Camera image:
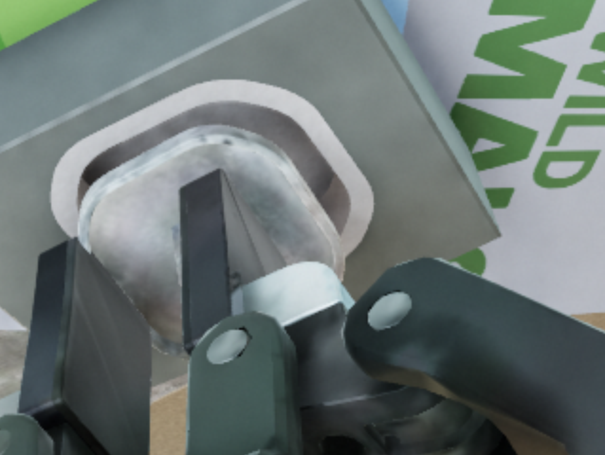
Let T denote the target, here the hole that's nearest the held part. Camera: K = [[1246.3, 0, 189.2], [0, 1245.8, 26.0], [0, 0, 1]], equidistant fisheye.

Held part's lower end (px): (212, 244)
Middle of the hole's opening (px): (217, 207)
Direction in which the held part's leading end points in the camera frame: [-0.08, -0.44, 0.89]
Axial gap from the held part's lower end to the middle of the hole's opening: 7.3 mm
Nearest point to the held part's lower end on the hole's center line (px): (224, 244)
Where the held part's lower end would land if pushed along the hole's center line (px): (205, 207)

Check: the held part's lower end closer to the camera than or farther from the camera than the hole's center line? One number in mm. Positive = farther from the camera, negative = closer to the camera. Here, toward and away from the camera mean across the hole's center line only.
-0.5

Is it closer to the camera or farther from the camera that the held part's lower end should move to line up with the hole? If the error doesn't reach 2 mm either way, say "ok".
ok

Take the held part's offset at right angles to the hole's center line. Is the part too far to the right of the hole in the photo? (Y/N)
N

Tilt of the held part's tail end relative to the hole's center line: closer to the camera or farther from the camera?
Closer

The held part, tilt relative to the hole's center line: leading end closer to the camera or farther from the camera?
Farther
